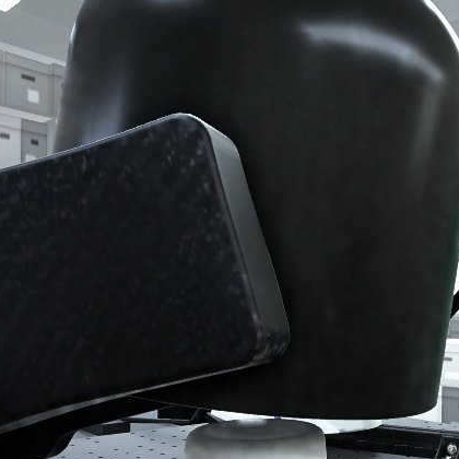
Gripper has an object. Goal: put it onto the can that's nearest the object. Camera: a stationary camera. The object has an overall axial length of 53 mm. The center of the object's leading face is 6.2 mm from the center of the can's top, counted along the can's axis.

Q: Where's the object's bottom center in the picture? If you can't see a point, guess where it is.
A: [245, 371]

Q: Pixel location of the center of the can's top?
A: [257, 428]

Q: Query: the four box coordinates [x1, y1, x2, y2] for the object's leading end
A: [19, 338, 435, 420]

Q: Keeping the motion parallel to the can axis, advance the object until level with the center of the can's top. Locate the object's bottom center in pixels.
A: [245, 417]

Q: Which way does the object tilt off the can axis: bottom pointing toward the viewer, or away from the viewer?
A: Away

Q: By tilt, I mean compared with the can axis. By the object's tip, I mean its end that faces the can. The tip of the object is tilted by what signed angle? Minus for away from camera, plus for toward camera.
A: -3°

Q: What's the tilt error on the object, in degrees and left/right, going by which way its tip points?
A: 8° left

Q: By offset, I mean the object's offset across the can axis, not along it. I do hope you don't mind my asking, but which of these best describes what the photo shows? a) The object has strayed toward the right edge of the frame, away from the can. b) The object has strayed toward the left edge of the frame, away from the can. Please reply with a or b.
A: b

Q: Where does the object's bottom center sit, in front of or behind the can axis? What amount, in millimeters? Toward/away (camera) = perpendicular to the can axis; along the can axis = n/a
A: Behind, 8.1 mm

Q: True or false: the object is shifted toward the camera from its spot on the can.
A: False
